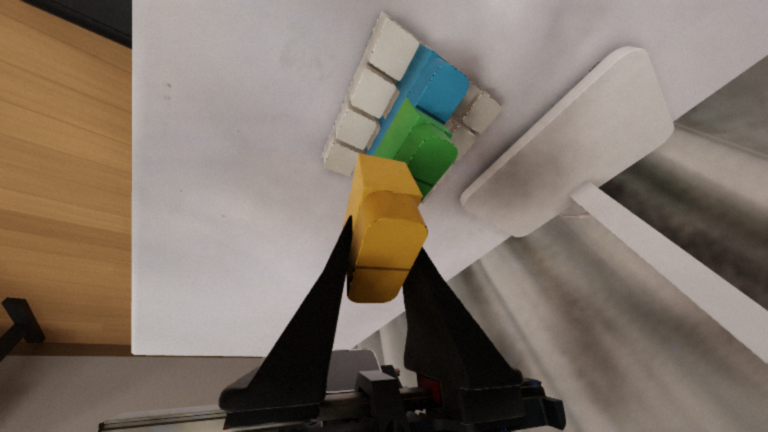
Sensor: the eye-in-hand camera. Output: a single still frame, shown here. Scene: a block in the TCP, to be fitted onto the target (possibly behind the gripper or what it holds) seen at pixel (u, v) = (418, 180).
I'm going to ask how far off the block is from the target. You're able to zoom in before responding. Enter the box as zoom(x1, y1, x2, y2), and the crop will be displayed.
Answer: zoom(210, 110, 520, 420)
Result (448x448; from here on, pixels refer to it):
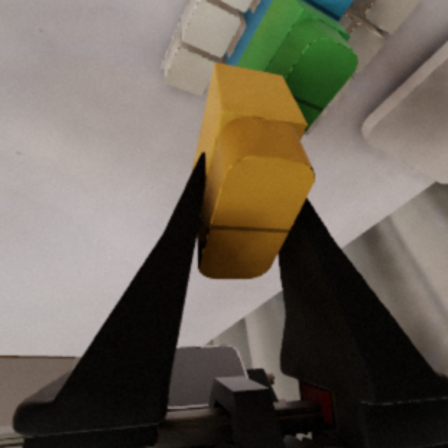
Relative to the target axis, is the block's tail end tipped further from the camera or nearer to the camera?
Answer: nearer
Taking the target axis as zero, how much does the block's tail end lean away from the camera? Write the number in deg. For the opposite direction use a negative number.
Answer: -5.5
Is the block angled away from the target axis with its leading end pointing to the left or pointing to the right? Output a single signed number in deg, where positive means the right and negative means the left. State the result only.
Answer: -1.0
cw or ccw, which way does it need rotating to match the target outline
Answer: cw
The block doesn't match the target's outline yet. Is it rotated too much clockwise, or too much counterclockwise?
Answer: It's rotated too much counterclockwise.
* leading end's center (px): (232, 130)
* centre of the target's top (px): (301, 101)
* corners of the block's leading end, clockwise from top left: (214, 61), (283, 75), (246, 181), (190, 176)
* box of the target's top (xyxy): [252, 38, 358, 149]
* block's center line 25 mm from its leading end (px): (239, 165)
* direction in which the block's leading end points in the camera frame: [-0.15, -0.62, 0.77]
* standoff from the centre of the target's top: 3.5 mm
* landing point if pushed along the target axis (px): (231, 125)
